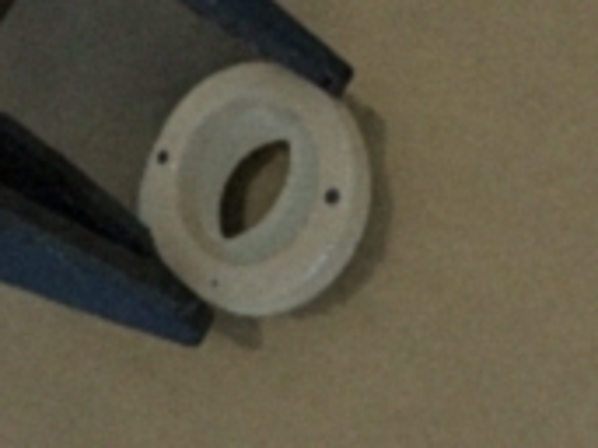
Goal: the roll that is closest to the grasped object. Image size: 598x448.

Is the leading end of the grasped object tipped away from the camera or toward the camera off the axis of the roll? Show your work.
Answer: Leading end at (264, 183)
10 mm back along its center line: (235, 173)
If it were straight, that would be at (234, 161)
The difference has a component of 7.3 px toward the camera
At about 4.86 px/mm, that's 7.3 / 4.86 = 1.5 mm
Its back end leans asin(1.5 / 10) = 9° that way, so its leading end points away from the camera
Final answer: Away

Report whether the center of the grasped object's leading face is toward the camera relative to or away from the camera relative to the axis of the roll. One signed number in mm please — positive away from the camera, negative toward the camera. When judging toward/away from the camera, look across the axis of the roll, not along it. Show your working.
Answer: Leading end at (264, 183), roll at (229, 168)
Gap along the axis ≈ 5.2 mm
Pushed straight on, it lands at (278, 194)
Its miss has a component of 54.9 px toward the camera
Scale that way ≈ 4.42 px/mm
Offset = 54.9 / 4.42 = 12.4 mm
Final answer: -12.4

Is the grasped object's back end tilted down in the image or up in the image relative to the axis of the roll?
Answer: Down

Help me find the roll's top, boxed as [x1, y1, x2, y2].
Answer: [136, 65, 332, 290]

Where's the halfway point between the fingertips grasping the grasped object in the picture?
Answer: (271, 196)

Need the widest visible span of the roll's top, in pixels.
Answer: 239

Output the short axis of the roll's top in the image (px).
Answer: 181

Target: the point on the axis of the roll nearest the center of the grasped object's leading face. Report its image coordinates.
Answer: (214, 158)

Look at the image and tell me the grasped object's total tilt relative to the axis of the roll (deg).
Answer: 12
